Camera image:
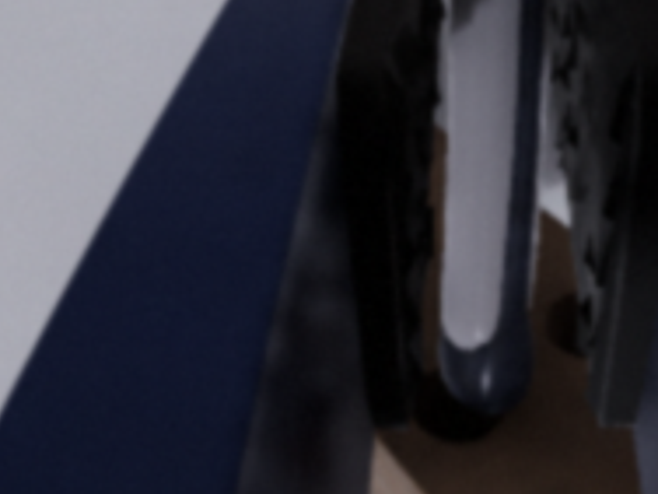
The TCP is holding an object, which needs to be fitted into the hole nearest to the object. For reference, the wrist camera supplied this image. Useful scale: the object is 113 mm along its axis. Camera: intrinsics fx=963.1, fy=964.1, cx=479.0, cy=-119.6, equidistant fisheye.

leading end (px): (486, 394)
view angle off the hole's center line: 39°
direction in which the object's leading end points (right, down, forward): [0.00, 0.99, 0.13]
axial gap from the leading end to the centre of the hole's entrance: 1.8 mm
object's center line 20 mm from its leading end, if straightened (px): (465, 267)
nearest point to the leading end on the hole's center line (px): (454, 393)
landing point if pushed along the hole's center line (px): (488, 403)

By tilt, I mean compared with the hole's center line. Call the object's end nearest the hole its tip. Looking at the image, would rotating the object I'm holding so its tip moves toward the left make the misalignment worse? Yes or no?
Yes

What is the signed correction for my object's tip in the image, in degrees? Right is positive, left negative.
8°

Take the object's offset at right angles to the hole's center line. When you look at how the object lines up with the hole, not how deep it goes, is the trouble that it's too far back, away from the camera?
No

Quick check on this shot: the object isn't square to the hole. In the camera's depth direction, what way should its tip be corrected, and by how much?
Away from the camera, 12°

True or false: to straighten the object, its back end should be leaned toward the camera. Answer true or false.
true
